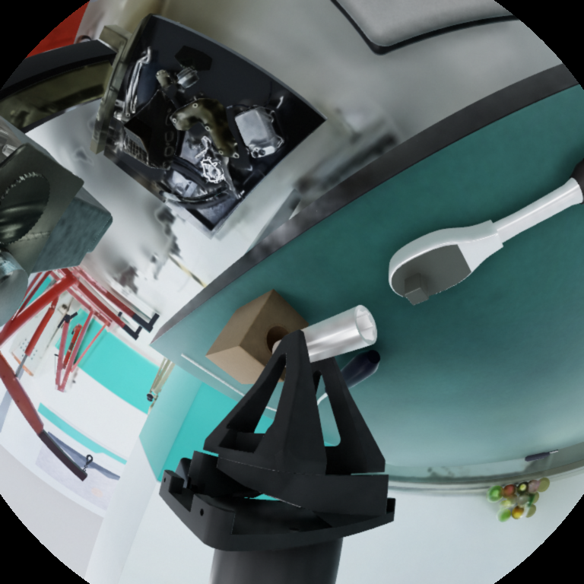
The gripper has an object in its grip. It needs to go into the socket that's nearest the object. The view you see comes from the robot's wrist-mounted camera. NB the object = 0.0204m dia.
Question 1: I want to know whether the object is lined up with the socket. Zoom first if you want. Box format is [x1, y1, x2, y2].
[220, 280, 390, 450]
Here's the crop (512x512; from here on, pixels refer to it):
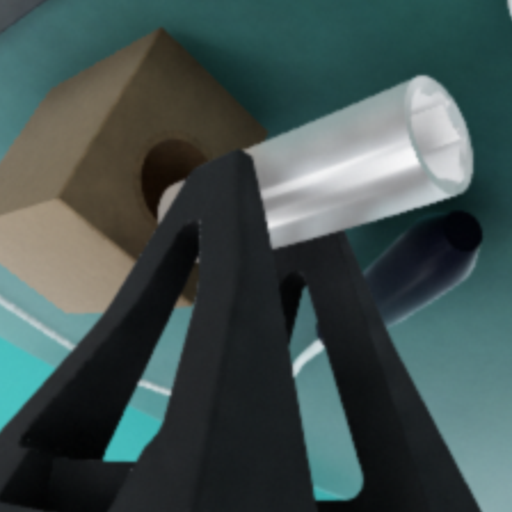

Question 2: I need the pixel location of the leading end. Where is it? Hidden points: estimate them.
[188, 222]

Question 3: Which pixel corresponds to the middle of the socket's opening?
[180, 185]

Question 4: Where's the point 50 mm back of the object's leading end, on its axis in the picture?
[373, 159]

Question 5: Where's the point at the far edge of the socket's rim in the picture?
[214, 177]

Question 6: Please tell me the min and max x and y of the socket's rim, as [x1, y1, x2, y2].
[140, 139, 216, 233]

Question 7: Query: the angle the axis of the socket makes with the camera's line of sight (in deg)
40°

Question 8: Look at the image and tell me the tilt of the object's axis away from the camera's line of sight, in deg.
42°

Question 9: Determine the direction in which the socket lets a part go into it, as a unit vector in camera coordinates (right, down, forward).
[-0.65, 0.32, 0.68]

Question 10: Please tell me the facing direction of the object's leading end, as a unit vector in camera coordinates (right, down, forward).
[-0.66, 0.38, 0.64]

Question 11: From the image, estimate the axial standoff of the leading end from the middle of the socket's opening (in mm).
4.1 mm

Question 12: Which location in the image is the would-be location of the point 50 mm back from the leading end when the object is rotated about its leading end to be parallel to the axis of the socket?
[372, 178]

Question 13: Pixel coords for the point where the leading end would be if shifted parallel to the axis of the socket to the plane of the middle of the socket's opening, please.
[176, 225]

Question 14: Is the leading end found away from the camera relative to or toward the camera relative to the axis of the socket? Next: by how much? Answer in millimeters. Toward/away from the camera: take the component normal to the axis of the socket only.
toward, 3.9 mm

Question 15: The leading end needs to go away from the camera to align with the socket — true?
yes

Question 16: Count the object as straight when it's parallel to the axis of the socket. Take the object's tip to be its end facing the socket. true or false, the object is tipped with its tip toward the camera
true

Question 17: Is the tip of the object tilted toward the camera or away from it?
toward

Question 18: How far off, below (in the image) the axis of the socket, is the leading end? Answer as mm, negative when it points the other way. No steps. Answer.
8.4

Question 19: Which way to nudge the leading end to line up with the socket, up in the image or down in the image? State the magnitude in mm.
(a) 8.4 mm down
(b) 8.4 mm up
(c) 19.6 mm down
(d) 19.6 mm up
b
